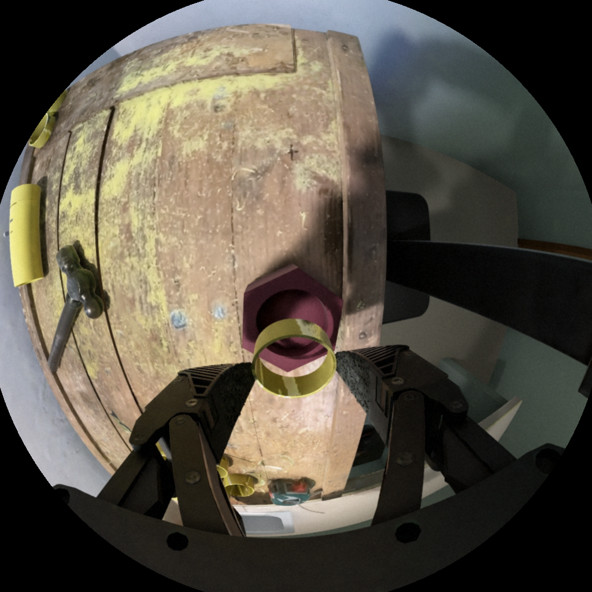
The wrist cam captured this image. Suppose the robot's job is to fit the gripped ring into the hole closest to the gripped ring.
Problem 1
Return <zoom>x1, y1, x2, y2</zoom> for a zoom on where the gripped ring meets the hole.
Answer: <zoom>220, 280, 360, 420</zoom>
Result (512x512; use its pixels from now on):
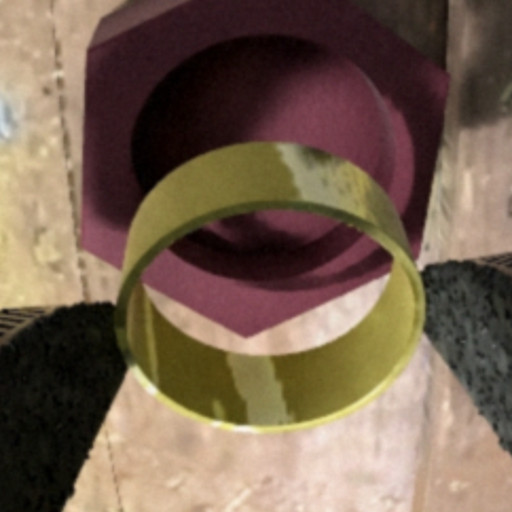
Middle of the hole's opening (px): (264, 165)
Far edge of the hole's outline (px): (297, 277)
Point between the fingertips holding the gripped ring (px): (269, 279)
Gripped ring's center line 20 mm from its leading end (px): (272, 330)
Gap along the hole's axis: 24 mm
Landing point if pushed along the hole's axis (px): (253, 208)
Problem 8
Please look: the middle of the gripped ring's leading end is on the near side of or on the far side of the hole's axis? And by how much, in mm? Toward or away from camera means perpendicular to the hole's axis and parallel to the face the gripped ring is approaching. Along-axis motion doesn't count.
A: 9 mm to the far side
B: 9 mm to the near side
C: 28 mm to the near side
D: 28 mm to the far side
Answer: A
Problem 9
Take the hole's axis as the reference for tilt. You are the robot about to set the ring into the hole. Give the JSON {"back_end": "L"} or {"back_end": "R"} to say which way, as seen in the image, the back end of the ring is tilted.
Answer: {"back_end": "L"}
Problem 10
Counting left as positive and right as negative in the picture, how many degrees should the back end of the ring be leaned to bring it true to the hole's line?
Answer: -6.0°
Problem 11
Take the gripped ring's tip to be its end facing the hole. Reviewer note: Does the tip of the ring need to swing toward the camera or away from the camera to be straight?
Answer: The tip needs to swing 6.4° away from the camera.
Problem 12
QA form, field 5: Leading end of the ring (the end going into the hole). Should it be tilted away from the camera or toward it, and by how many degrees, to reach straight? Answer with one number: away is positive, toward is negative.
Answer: 6.4°
